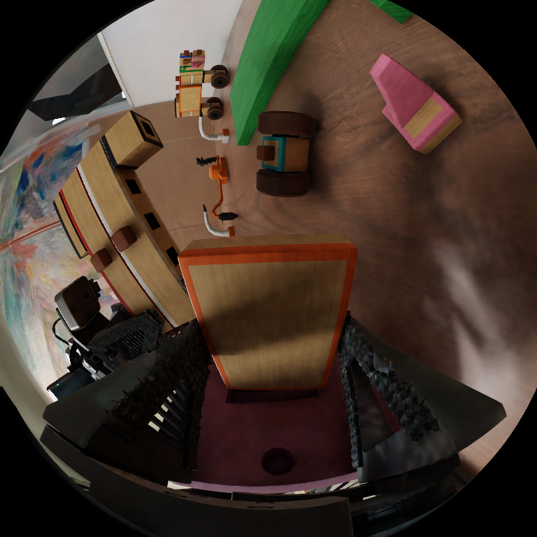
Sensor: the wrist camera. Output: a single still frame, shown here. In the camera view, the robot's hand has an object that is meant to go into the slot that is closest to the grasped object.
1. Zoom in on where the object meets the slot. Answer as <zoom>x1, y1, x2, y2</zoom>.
<zoom>130, 150, 420, 440</zoom>
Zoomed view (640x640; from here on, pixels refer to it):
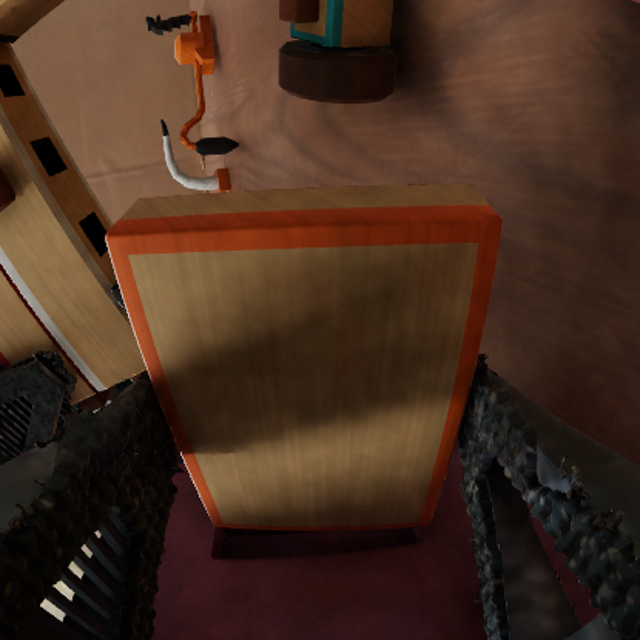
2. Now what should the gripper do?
Tilt the object's tail end 12.5 deg away from the camera, pivoting on its leading end. Roll it 4.8 deg counterclockwise, as seen from its tail end. Move the object 2.5 mm left. Then slide it straight in.
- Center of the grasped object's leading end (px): (321, 509)
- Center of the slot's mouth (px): (315, 533)
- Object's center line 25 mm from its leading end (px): (318, 464)
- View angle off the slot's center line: 38.0 deg
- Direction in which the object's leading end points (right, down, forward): [0.06, 0.87, 0.49]
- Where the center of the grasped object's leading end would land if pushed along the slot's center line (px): (323, 533)
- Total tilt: 12.5 deg
